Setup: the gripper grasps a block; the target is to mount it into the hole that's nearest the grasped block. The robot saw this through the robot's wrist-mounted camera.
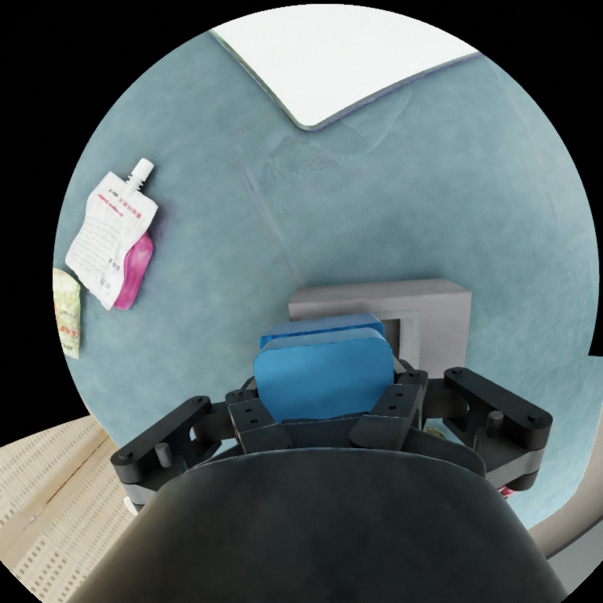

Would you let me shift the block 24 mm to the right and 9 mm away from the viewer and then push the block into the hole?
No. Swing the block's tail end 8 deg away from the viewer, pivoting on its leading end. Roll it 3 deg clockwise, as seen from its tail end. Then make that move, and slide it straight in.
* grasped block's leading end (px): (327, 365)
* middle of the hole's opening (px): (363, 367)
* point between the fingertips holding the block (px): (328, 377)
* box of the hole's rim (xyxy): [310, 317, 413, 409]
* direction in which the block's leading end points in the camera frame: [0.09, -0.10, 0.99]
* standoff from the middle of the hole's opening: 8 mm
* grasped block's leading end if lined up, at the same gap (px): (364, 373)
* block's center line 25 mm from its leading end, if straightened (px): (326, 385)
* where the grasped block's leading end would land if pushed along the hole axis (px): (327, 359)
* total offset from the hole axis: 26 mm
